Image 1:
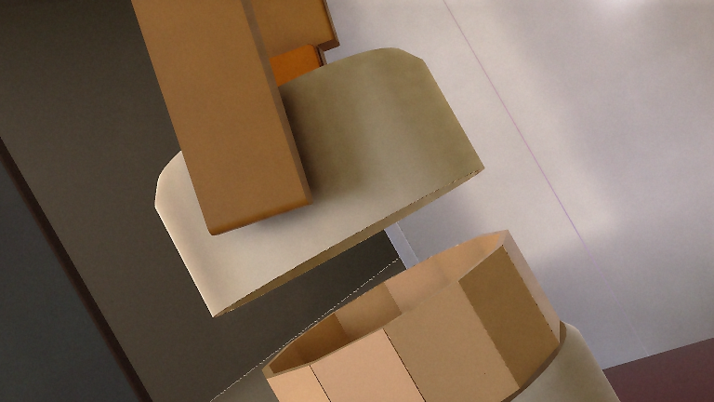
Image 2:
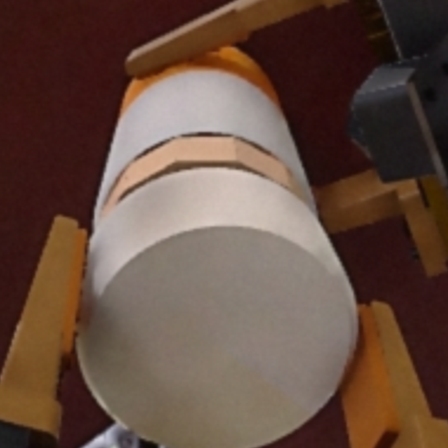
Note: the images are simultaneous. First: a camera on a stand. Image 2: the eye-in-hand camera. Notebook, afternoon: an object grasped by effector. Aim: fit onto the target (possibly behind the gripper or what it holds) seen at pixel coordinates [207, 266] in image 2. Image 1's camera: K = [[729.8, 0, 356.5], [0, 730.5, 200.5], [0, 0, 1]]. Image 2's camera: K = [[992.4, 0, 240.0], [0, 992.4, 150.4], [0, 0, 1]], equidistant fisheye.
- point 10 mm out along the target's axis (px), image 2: (208, 286)
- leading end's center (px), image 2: (208, 288)
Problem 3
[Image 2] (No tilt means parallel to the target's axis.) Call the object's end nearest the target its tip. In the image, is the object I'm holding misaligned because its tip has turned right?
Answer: No
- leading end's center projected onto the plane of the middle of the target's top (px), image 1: (383, 300)
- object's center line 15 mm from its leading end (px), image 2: (215, 325)
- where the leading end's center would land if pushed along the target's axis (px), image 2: (207, 266)
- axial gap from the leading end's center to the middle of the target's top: 0.011 m
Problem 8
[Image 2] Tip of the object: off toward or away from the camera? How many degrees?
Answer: Toward, 2°
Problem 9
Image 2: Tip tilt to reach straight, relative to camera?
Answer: 2° away from the camera.
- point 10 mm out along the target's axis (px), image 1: (353, 248)
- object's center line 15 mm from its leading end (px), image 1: (308, 166)
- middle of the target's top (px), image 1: (383, 300)
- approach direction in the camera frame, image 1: [0.50, 0.87, 0.00]
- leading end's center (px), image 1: (350, 243)
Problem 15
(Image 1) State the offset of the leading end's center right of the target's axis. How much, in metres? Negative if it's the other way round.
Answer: 0.000
